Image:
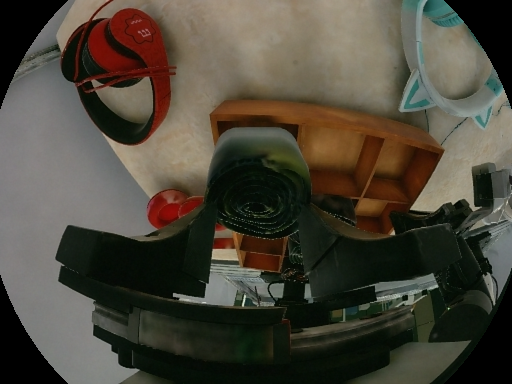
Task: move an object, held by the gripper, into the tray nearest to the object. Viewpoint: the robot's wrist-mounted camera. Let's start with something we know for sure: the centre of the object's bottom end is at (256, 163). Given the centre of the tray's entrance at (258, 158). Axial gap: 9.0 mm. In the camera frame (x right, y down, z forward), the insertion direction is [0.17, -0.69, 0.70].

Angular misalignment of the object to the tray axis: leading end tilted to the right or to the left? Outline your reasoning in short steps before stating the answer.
Leading end at (256, 163)
50 mm back along its center line: (256, 198)
If it were straight, that would be at (246, 199)
The difference has a component of 9.2 px to the right
At about 1.26 px/mm, that's 9.2 / 1.26 = 7.3 mm
Its tail end leans asin(7.3 / 50) = 8° that way, so its leading end points to the left
=> left
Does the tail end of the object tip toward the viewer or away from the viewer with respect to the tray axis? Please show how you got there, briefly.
Leading end at (256, 163)
50 mm back along its center line: (256, 198)
If it were straight, that would be at (246, 199)
The difference has a component of 2.8 px toward the viewer
At about 0.84 px/mm, that's 2.8 / 0.84 = 3.3 mm
Its tail end leans asin(3.3 / 50) = 4° that way, so its leading end points away from the viewer
=> toward
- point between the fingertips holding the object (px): (257, 197)
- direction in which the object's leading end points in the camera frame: [0.01, -0.68, 0.74]
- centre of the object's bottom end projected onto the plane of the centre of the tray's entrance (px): (258, 158)
